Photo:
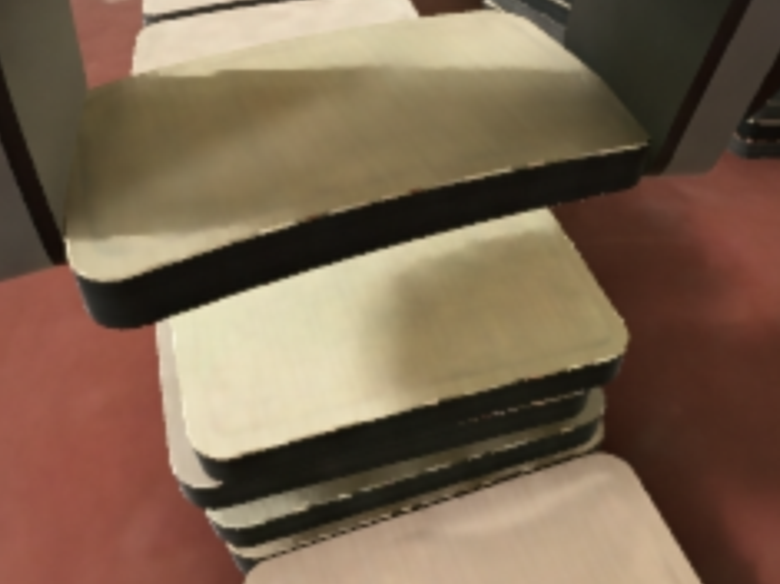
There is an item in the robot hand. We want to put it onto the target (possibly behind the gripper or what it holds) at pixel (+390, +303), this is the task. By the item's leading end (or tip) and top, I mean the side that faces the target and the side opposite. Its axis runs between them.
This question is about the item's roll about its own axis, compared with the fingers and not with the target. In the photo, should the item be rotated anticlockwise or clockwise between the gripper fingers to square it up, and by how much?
It should be rotated 10° clockwise between the fingers.
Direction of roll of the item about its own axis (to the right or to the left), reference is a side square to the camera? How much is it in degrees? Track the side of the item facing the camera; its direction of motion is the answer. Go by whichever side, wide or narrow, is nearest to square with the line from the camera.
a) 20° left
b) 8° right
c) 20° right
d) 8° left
c
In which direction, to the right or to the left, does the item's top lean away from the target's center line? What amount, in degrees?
right, 1°
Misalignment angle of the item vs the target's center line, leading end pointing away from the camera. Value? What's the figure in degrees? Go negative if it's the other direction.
0
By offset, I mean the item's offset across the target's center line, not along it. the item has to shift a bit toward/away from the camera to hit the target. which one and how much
away, 2 mm
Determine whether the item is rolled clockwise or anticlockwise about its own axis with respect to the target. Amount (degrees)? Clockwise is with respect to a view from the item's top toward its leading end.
anticlockwise, 8°
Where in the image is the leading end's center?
[344, 148]
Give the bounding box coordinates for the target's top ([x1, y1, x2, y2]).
[163, 193, 645, 470]
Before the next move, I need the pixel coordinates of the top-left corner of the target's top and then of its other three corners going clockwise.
[163, 267], [540, 193], [645, 352], [191, 470]
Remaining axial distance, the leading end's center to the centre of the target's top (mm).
22 mm
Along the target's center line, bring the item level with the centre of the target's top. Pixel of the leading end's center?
[350, 321]
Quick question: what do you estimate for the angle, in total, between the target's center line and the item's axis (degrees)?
1°
